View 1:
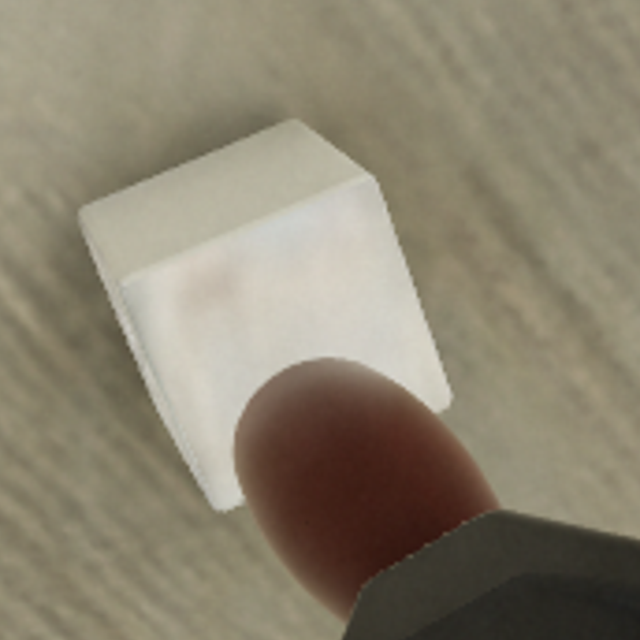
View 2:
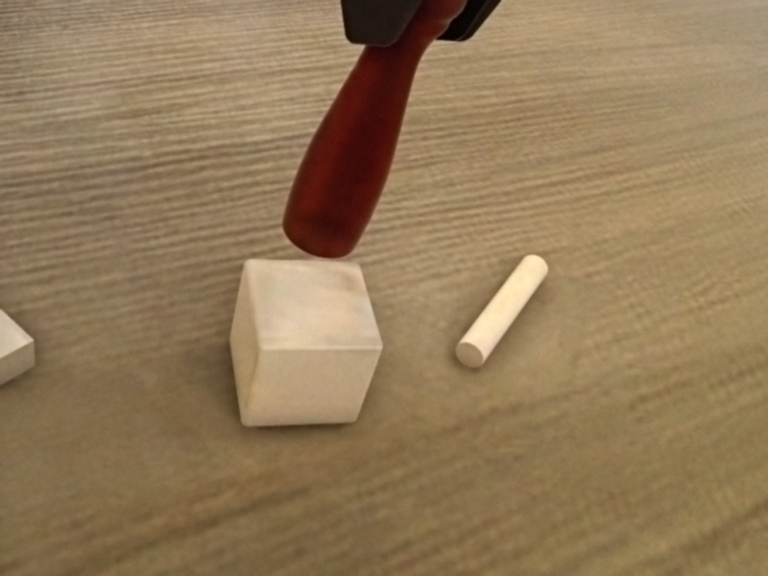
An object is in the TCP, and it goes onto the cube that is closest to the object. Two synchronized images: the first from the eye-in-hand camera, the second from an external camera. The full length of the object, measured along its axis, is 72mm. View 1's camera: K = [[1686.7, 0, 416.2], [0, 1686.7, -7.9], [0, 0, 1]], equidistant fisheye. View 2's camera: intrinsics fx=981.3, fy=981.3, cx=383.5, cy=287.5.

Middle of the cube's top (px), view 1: [296, 352]
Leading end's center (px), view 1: [321, 443]
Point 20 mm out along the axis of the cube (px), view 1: [357, 426]
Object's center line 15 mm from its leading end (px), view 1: [363, 495]
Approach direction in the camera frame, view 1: [-0.35, -0.16, 0.92]
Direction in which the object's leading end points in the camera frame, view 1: [-0.29, -0.05, 0.95]
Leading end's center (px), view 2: [318, 234]
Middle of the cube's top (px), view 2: [312, 299]
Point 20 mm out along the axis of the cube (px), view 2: [328, 237]
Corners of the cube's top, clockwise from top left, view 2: [244, 256], [359, 258], [384, 345], [259, 346]
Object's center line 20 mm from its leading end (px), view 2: [346, 164]
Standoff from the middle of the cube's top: 17.8 mm
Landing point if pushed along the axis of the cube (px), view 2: [305, 289]
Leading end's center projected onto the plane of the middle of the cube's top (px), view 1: [270, 375]
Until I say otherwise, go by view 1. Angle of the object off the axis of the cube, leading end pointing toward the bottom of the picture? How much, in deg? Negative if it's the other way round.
6
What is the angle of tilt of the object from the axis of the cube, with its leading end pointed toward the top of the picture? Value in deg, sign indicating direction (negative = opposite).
-6
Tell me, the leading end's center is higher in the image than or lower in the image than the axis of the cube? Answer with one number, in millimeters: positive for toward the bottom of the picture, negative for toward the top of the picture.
2.3
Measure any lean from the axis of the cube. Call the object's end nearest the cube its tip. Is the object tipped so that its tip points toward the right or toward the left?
Its tip points toward the right.
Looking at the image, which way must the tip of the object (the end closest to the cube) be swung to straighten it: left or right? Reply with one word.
left
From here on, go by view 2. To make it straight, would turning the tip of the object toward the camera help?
No
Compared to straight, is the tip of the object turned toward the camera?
Yes
